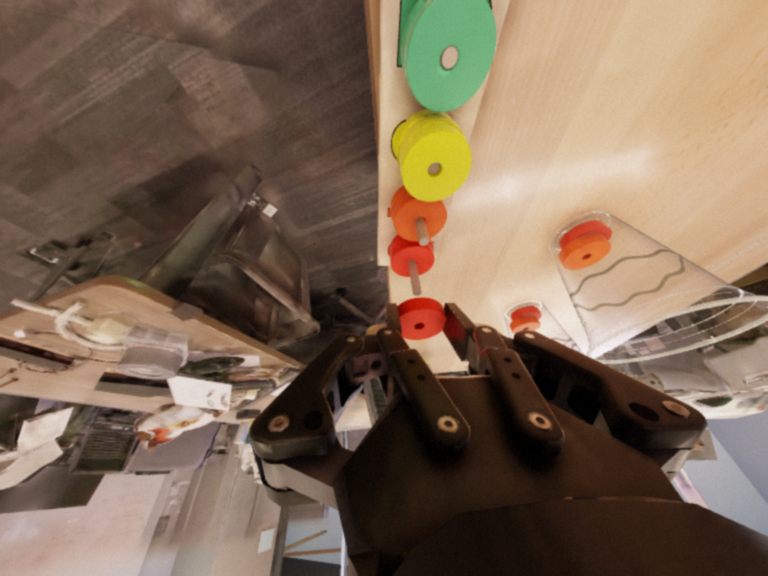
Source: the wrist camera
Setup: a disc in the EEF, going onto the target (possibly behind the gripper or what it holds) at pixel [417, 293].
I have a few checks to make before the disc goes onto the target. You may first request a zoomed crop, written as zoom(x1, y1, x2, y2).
zoom(370, 230, 470, 330)
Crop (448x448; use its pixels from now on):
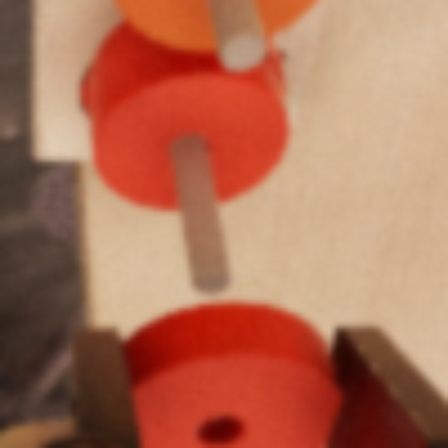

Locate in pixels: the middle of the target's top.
(212,284)

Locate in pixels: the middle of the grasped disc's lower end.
(214,377)

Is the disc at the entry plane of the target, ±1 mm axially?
No

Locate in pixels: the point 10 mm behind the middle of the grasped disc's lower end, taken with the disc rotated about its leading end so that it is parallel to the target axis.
(224,432)

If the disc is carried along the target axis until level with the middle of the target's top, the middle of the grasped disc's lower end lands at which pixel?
(200,294)

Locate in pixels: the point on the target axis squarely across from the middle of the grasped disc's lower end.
(227,367)

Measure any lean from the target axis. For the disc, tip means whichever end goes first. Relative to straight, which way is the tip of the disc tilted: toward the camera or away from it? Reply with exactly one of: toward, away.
away

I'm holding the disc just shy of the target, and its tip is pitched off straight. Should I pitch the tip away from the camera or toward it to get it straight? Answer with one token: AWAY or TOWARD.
TOWARD

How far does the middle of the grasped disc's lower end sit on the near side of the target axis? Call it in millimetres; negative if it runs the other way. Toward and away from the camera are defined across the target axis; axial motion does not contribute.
-2

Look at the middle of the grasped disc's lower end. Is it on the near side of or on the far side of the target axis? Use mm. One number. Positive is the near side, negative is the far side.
-2

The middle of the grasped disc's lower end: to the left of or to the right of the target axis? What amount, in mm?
Left, 2 mm

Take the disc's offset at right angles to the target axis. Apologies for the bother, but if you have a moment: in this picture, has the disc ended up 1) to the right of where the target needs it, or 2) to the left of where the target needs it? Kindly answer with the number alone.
2

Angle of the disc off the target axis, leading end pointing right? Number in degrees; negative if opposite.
-1
